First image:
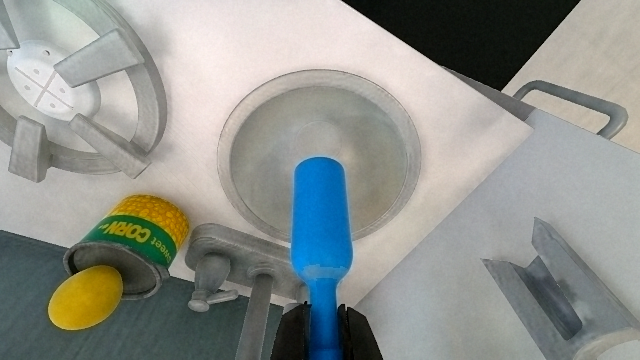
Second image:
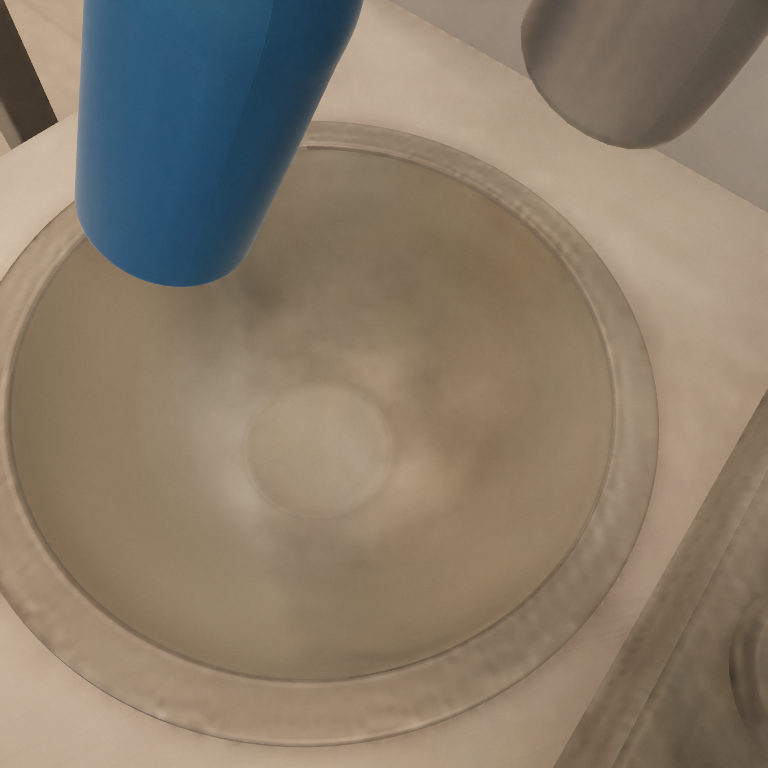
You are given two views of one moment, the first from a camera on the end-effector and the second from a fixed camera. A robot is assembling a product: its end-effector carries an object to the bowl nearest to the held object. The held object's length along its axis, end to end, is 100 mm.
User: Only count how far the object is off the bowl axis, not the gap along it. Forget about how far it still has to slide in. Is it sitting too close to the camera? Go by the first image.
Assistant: Yes
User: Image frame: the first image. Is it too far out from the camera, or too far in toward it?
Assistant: Too far in toward the camera, 29.3 mm.
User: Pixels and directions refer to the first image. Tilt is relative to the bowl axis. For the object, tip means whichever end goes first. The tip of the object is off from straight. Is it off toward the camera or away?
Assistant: toward
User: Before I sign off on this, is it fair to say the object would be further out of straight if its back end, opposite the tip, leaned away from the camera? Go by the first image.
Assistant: Yes
